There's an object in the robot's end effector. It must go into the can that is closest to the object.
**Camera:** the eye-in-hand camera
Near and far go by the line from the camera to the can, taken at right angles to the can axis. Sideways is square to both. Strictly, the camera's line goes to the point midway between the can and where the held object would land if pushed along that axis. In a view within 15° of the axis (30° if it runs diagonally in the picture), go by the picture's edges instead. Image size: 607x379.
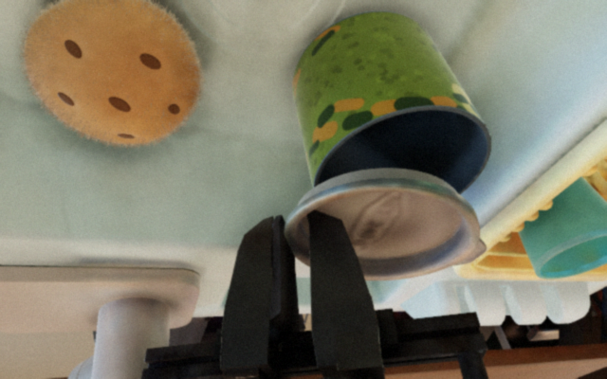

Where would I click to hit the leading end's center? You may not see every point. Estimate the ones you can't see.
(378, 219)
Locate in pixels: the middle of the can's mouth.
(401, 176)
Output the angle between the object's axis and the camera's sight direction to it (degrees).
58.1°
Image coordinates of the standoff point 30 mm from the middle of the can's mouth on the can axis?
(430, 249)
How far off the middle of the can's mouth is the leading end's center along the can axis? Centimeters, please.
1.0 cm
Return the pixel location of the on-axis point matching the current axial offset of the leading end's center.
(410, 199)
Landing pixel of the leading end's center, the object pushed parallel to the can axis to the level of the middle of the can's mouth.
(371, 196)
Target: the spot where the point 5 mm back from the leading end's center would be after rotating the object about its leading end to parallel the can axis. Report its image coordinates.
(382, 231)
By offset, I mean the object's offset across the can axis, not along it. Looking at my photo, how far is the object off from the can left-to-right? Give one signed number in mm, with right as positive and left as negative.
-13 mm
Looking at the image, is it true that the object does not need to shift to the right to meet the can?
No
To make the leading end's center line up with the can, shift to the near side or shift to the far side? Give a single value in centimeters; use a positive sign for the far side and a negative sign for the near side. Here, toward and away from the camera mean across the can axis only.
-0.6
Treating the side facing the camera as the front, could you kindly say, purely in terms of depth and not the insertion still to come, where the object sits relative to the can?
Behind it
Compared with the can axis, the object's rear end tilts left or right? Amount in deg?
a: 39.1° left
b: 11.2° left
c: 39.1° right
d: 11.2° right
b
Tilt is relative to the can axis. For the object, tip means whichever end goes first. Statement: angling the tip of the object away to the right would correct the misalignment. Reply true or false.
false
